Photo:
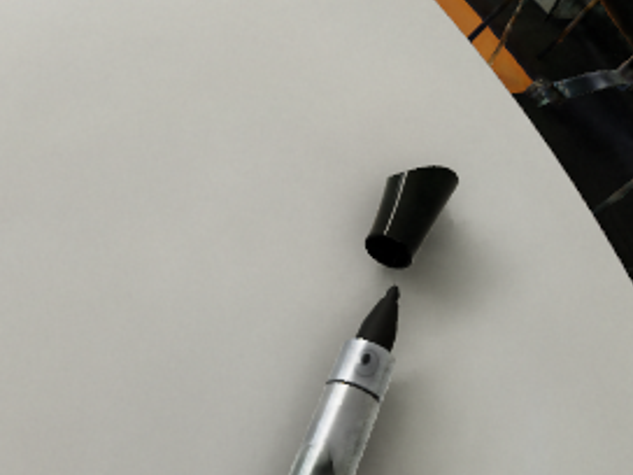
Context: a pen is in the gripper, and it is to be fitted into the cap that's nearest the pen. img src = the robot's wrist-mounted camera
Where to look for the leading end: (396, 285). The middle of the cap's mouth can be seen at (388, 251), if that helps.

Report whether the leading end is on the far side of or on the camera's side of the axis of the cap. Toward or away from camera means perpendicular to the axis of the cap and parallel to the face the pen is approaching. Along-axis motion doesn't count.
camera's side
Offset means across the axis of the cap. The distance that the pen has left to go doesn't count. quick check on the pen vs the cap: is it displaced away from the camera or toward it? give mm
toward the camera, 2.5 mm
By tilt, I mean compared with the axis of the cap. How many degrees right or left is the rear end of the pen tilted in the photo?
5.1° right.
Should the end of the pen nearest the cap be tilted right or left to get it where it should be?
right
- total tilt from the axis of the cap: 5.1 degrees
